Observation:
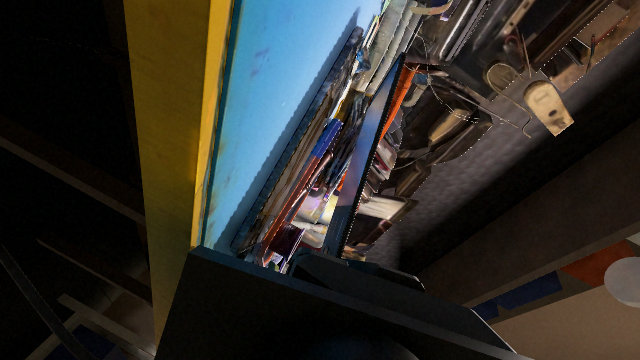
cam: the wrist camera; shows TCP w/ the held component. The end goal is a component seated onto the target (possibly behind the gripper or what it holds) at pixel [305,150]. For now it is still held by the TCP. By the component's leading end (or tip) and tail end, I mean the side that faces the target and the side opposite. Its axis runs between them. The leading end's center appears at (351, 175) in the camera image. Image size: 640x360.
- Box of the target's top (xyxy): [230, 22, 367, 263]
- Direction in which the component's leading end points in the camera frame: [-0.94, -0.33, -0.03]
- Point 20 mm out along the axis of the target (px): (329, 163)
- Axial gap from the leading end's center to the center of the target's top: 0.0384 m
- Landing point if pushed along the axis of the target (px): (305, 151)

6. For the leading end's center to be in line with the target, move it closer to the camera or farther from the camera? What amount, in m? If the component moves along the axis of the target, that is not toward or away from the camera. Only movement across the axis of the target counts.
Hard to tell from this view: somewhere between 0.0110 m closer and 0.0130 m farther. A closer look or another angle would help.

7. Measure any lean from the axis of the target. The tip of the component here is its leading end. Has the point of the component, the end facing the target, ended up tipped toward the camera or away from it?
Toward the camera
